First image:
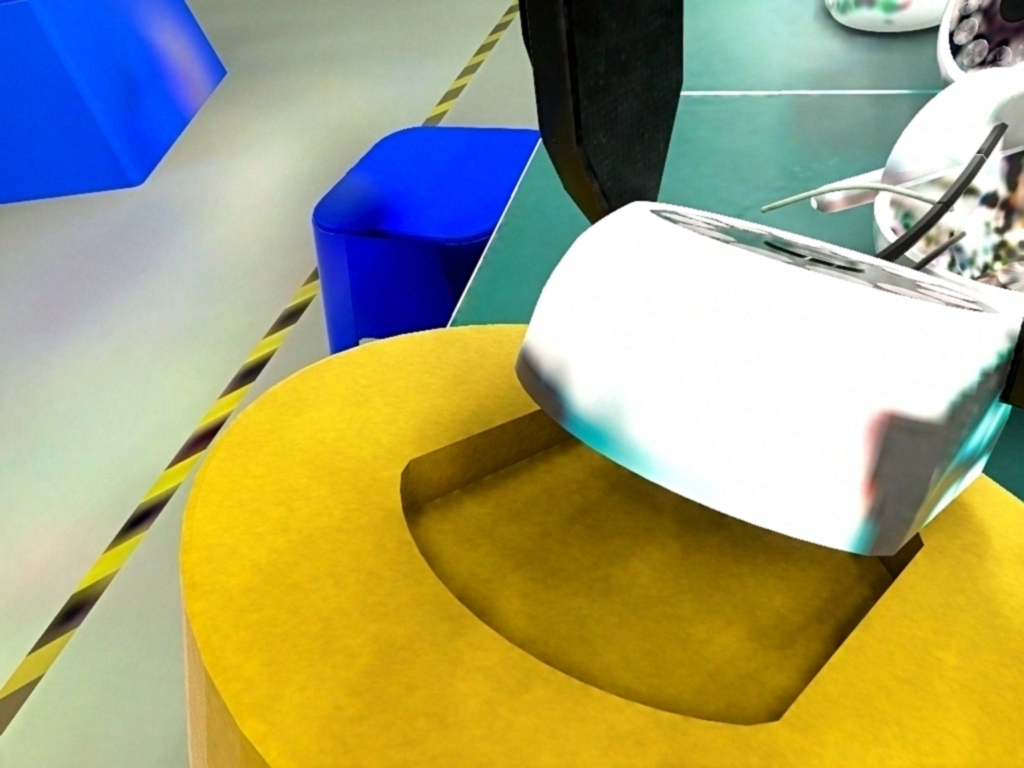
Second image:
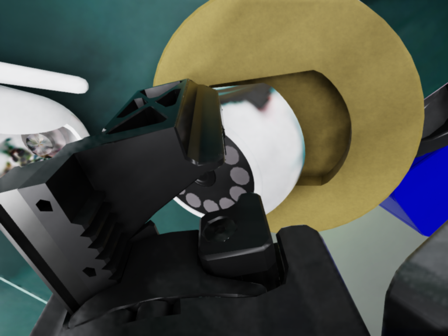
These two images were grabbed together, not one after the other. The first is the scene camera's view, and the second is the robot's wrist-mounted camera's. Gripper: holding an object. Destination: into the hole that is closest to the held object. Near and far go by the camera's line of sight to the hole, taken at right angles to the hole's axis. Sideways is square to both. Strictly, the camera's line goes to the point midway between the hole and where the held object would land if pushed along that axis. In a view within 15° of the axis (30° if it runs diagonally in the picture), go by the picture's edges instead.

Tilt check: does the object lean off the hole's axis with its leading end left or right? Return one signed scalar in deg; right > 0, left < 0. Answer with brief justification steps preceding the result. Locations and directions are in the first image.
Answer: Leading end at (750, 423)
20 mm back along its center line: (793, 310)
If it were straight, that would be at (786, 313)
The difference has a component of 6.1 px right
At about 6.66 px/mm, that's 6.1 / 6.66 = 0.9 mm
Its tail end leans asin(0.9 / 20) = 3° that way, so its leading end points left
=> -3
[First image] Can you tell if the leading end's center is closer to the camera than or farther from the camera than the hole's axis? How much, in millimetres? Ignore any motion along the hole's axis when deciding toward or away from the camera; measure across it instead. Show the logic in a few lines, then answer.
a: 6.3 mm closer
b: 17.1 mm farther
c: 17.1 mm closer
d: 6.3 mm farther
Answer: The first image: leading end at (750, 423), hole at (667, 502)
The second image: leading end at (228, 144), hole at (267, 137)
Let g be the gap along the axis, d the offset away from the first image's camera, and s the offset to the right in the first image
s ≈ 8.7 mm
In the first image it looks 16.7 mm out along the axis: 0.85 g + 0.53 d - 0.02 s = 16.7
In the second image it looks -17.2 mm across the axis (right is positive): -0.6 d - 0.8 s = -17.2
Solving: g = 9.2 mm, d = 17.1 mm
=> b
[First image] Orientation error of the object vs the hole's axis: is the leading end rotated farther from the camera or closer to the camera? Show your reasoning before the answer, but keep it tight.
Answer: If it were straight, the object would be seen about 65° from end-on
It's seen about 73° from end-on
Its tail end leans 73 - 65 = 8° farther from the camera, so its leading end points closer to the camera
=> closer
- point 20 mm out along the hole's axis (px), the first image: (700, 390)
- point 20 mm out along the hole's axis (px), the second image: (258, 155)
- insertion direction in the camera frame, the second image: [0.32, -0.52, 0.79]
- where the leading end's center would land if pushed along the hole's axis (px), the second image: (233, 136)
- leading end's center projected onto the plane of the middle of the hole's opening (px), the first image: (735, 469)
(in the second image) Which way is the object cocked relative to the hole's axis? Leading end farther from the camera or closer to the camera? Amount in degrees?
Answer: closer, 6°
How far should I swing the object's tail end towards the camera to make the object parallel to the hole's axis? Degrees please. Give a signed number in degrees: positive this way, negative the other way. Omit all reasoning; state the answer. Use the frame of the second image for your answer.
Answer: 6
